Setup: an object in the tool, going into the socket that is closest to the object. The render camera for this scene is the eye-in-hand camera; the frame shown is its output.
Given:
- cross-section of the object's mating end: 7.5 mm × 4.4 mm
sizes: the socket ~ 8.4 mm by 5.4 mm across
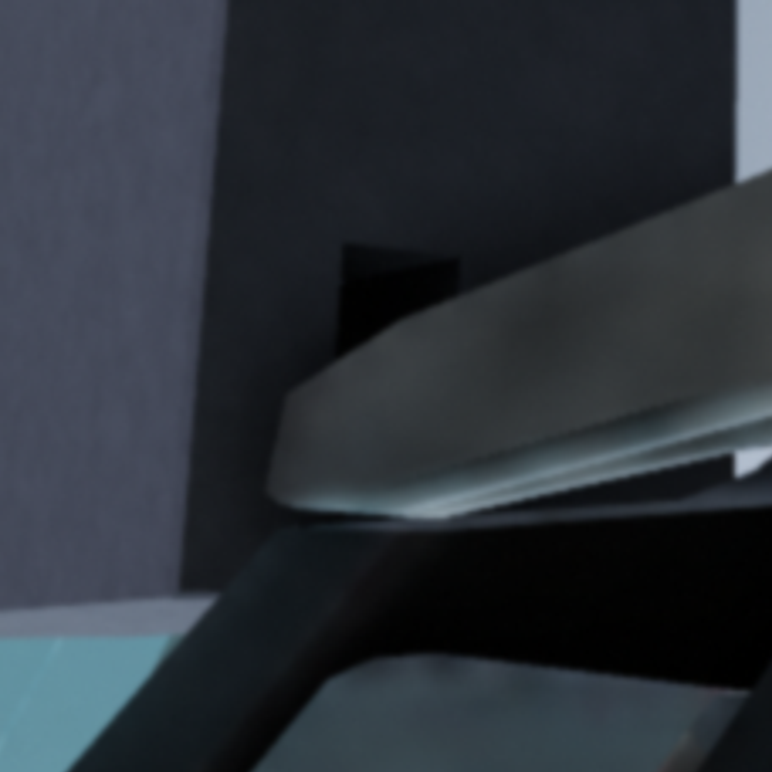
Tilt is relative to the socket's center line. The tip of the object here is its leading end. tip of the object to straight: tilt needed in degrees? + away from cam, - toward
+5°
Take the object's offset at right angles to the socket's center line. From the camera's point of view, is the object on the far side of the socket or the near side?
The near side
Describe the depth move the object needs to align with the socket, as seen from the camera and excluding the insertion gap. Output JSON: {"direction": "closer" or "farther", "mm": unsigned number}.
{"direction": "farther", "mm": 5.4}
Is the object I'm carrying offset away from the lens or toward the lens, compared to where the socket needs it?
It's offset toward the lens.
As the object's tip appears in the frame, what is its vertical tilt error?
Tip tilted down
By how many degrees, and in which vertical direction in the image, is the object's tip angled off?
5° down
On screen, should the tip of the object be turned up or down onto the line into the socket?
up
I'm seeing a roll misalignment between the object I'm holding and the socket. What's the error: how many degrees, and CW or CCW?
14° CW
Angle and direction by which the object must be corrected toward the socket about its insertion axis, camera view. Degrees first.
14° counterclockwise
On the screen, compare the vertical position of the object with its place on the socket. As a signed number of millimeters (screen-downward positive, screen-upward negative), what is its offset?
+2.8 mm
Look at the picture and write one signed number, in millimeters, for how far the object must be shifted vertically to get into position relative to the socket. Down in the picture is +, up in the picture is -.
-2.8 mm
